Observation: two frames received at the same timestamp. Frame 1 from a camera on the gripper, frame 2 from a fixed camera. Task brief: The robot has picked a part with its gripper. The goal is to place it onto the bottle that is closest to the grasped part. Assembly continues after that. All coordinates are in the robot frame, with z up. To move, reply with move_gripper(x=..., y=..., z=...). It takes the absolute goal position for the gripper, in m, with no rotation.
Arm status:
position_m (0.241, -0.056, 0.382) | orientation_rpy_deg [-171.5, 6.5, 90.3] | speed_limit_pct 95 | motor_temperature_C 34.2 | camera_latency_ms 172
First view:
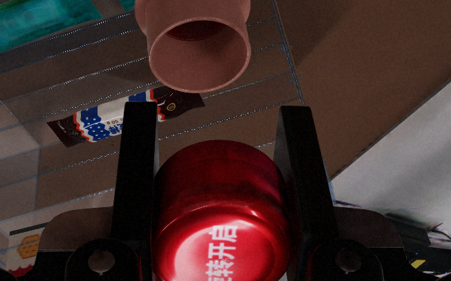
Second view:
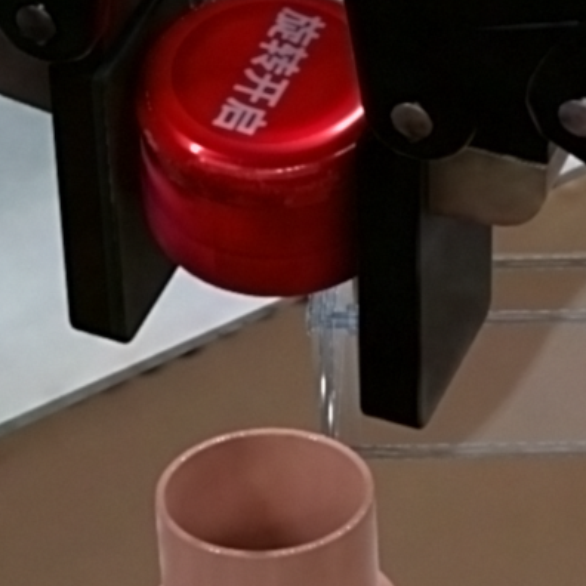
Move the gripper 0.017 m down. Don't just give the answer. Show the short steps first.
Now at (0.241, -0.056, 0.382)
Move by (0.000, 0.000, -0.017)
x: 0.241 + 0.000 = 0.241
y: -0.056 + 0.000 = -0.056
z: 0.382 - 0.017 = 0.365
Final answer: move_gripper(x=0.241, y=-0.056, z=0.365)

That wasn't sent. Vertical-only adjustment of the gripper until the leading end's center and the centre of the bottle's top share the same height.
move_gripper(x=0.241, y=-0.056, z=0.352)
